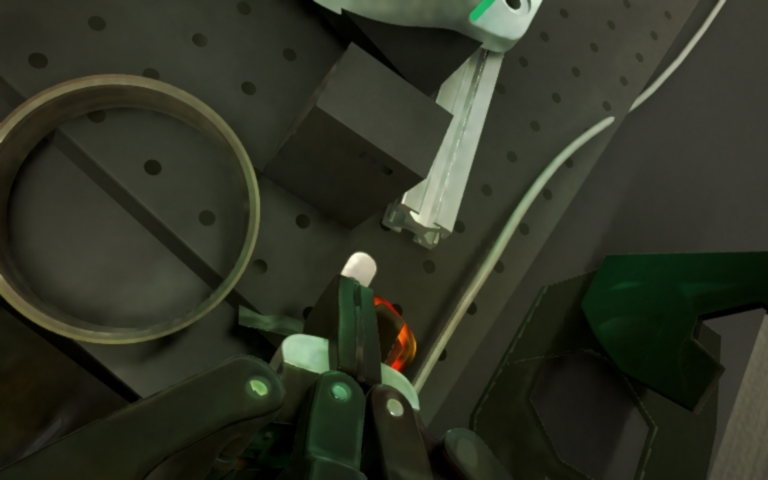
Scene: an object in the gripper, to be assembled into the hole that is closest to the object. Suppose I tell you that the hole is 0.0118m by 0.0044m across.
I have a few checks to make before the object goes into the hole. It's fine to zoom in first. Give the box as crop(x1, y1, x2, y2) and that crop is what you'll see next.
crop(300, 120, 500, 320)
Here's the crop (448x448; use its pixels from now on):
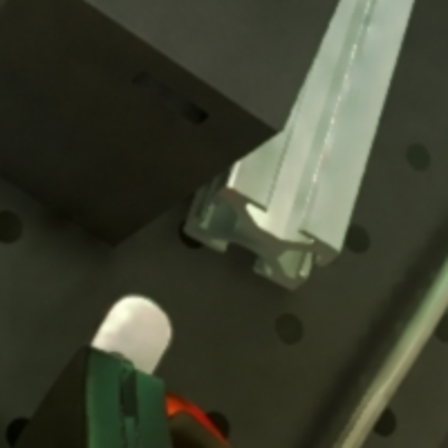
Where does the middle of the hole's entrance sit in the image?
(170, 98)
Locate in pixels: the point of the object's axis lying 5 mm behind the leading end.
(134, 333)
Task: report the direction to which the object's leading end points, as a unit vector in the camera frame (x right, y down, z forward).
[0.47, -0.83, 0.30]
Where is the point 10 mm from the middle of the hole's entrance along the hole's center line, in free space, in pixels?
(144, 152)
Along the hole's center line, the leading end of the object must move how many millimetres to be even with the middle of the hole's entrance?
30.3 mm
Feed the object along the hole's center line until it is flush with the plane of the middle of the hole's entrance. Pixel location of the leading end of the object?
(232, 127)
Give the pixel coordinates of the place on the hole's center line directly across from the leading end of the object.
(86, 270)
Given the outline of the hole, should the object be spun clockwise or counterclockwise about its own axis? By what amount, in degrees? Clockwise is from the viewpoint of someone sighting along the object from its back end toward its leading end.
5.2° clockwise
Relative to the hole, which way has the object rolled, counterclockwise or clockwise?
Counterclockwise
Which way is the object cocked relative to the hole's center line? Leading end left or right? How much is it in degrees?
4.6° right
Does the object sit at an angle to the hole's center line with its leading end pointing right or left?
Right
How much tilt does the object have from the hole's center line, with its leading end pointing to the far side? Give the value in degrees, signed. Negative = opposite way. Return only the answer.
-9.1
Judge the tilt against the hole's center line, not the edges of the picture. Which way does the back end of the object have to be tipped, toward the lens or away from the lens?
Toward the lens
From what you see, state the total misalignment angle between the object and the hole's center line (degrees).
10.2
